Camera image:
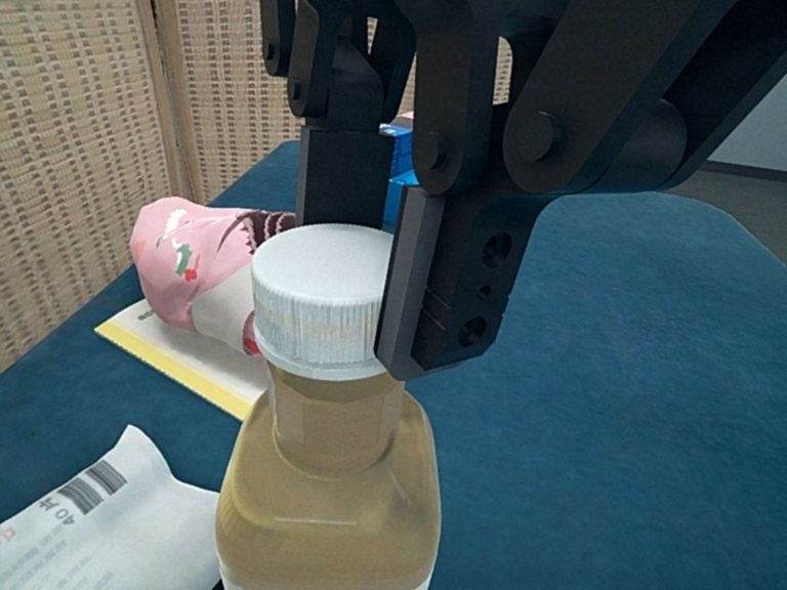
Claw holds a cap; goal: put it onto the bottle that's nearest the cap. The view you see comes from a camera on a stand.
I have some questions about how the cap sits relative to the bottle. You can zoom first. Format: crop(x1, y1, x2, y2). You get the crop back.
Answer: crop(170, 210, 470, 510)
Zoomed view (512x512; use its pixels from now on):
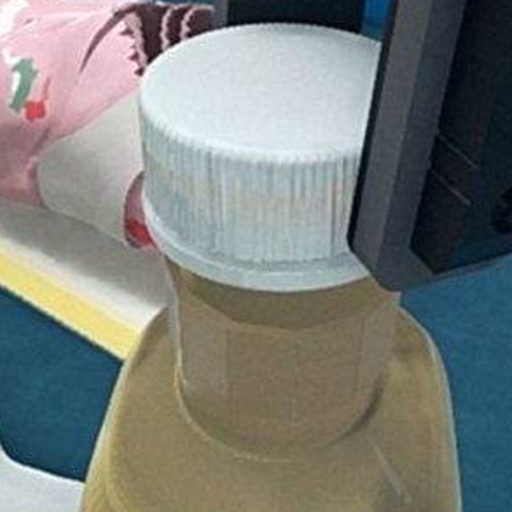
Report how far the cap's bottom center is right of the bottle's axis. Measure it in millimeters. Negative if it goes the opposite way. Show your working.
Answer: Bottom at x=286, y=198, bottle at x=288, y=246
Gap along the axis ≈ 3.7 mm
Pushed straight on, it lands at x=285, y=218
Its miss has a component of 3.4 px left
Scale that way ≈ 7.34 px/mm
Offset = 3.4 / 7.34 = 0.5 mm
=> -0.5
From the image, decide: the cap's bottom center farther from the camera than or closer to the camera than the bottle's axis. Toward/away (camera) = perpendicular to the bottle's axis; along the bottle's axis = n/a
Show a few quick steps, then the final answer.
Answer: Bottom at x=286, y=198, bottle at x=288, y=246
Gap along the axis ≈ 3.7 mm
Pushed straight on, it lands at x=285, y=218
Its miss has a component of 27.5 px farther from the camera
Scale that way ≈ 4.83 px/mm
Offset = 27.5 / 4.83 = 5.7 mm
=> farther
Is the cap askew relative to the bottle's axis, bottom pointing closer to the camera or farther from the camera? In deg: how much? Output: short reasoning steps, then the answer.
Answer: If it were straight, the cap would be seen about 51° from end-on
It's seen about 54° from end-on
Its back end leans 54 - 51 = 3° farther from the camera, so its bottom points closer to the camera
=> closer, 3 degrees
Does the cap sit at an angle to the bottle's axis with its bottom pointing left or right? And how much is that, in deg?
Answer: right, 1 degree
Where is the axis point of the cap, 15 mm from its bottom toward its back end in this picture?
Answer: x=287, y=102
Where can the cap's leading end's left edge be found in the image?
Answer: x=144, y=196
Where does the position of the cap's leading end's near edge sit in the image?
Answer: x=282, y=293
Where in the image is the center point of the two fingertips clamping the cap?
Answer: x=351, y=133
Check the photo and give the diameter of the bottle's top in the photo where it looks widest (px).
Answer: 242 px
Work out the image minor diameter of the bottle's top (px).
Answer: 163 px
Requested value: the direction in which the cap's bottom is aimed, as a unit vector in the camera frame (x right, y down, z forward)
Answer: [-0.07, 0.85, 0.53]
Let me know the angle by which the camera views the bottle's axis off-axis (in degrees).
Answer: 48 degrees
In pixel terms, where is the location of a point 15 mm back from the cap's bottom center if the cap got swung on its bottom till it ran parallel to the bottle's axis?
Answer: x=290, y=105
